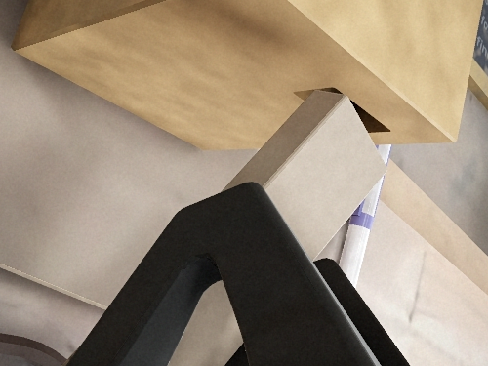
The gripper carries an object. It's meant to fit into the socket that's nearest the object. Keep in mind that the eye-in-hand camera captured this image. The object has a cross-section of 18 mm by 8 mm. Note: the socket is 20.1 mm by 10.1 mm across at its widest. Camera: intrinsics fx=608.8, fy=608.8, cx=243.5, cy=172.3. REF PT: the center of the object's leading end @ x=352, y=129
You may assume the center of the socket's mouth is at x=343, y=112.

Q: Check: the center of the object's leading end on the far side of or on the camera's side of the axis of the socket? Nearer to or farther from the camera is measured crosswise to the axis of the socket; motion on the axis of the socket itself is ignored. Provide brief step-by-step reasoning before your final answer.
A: Leading end at x=352, y=129, socket at x=343, y=112
Gap along the axis ≈ 7.7 mm
Pushed straight in, it lands at x=362, y=89
Its miss has a component of 26.5 px towards the camera
Scale that way ≈ 2.12 px/mm
Offset = 26.5 / 2.12 = 12.5 mm
Answer: Camera's side
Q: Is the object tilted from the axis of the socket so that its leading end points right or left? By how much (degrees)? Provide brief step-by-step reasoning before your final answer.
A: Leading end at x=352, y=129
30 mm back along its center line: x=239, y=260
If it were straight, that would be at x=312, y=302
The difference has a component of 80.0 px left
At about 6.31 px/mm, that's 80.0 / 6.31 = 12.7 mm
Its back end leans asin(12.7 / 30) = 25° that way, so its leading end points right
Answer: 25° right
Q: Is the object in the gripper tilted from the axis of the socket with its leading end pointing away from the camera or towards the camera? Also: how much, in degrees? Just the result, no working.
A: 8° away
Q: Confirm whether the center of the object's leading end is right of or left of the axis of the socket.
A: Right
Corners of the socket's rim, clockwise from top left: x=291, y=92, x=334, y=86, x=392, y=131, x=350, y=133
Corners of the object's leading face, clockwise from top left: x=314, y=88, x=347, y=93, x=389, y=169, x=357, y=160
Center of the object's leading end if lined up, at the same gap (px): x=334, y=148
